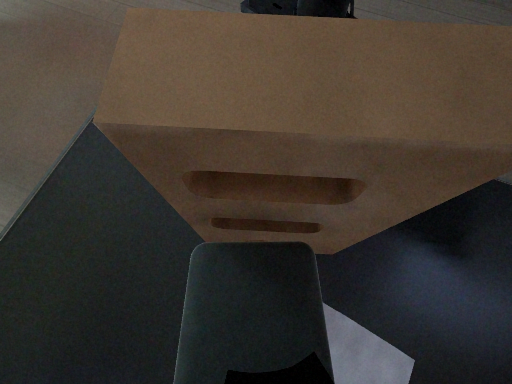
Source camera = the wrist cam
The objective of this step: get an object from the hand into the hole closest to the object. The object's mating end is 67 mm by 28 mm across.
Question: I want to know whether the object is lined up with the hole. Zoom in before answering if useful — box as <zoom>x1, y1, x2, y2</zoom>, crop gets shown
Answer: <zoom>160, 130, 400, 370</zoom>
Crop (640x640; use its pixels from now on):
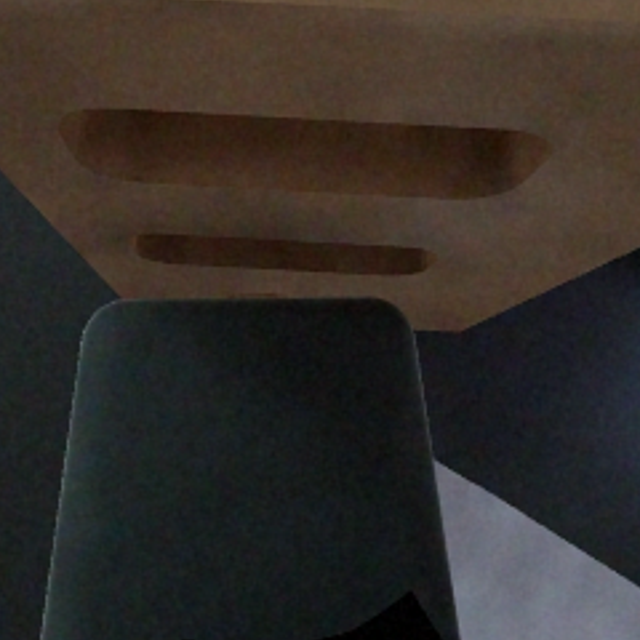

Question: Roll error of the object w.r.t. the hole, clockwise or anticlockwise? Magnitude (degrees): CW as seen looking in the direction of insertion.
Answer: 1 degree anticlockwise

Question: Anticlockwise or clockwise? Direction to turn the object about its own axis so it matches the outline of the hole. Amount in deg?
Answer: 1 degree clockwise

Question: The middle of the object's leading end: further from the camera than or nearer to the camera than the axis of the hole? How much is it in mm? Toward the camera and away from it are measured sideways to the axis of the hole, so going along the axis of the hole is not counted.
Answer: Can't tell exactly from this view: somewhere between 9.0 mm nearer and 3.0 mm further. A closer look or another angle would help.

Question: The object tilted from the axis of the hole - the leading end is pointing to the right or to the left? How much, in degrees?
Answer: 4 degrees left

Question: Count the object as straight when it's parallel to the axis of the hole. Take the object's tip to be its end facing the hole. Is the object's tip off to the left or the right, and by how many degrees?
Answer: The left, 4°

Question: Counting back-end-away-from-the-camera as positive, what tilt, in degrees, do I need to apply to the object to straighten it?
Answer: 16 degrees

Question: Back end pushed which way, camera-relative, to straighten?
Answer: Away from the camera.

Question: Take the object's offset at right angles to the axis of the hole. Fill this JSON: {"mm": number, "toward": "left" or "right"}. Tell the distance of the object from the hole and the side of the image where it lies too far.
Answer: {"mm": 6.6, "toward": "left"}

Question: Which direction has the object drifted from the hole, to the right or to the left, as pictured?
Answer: It has drifted to the left.
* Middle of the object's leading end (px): [248, 312]
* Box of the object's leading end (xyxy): [104, 289, 392, 332]
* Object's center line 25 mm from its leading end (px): [249, 431]
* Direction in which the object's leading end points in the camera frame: [-0.01, -0.80, 0.59]
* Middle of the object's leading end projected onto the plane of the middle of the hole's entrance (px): [252, 249]
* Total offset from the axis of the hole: 8.4 mm
